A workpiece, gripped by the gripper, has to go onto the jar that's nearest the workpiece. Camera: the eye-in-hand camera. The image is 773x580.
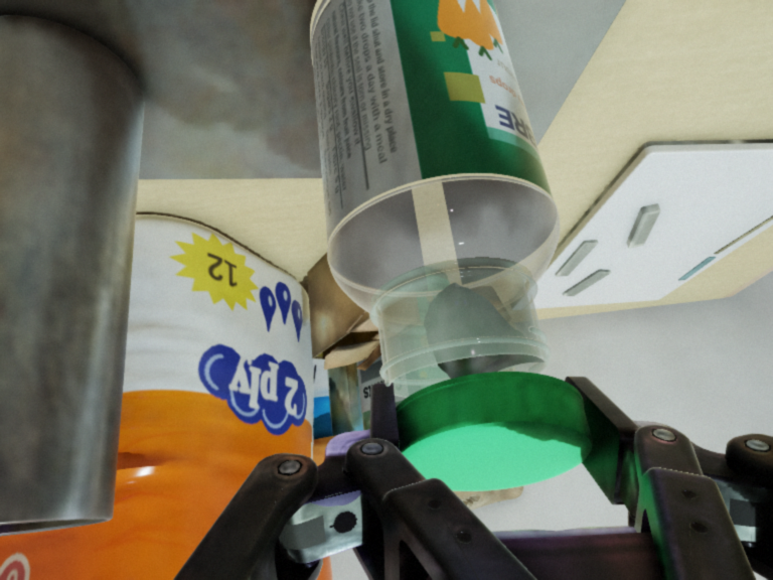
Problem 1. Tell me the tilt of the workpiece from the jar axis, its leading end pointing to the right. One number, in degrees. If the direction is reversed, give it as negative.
2
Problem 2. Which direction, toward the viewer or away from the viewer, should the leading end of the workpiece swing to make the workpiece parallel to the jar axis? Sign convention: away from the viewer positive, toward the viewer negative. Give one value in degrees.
-15
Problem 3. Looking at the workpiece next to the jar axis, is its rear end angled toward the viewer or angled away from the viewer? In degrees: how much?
15° toward
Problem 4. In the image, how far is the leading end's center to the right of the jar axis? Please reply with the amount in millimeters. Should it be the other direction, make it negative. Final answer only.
3
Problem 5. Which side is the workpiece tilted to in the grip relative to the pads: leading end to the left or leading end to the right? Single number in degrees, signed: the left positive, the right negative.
0
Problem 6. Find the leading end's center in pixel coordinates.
(484, 418)
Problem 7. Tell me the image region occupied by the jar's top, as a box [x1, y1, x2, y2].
[385, 353, 549, 398]
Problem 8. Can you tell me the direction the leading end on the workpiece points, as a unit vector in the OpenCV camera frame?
[-0.04, -0.78, 0.62]
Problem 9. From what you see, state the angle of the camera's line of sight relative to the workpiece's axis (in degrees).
67
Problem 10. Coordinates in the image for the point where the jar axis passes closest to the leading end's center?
(473, 418)
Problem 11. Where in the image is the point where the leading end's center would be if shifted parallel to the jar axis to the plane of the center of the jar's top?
(477, 379)
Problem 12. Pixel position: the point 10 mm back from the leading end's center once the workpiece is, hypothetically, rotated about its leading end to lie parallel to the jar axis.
(491, 451)
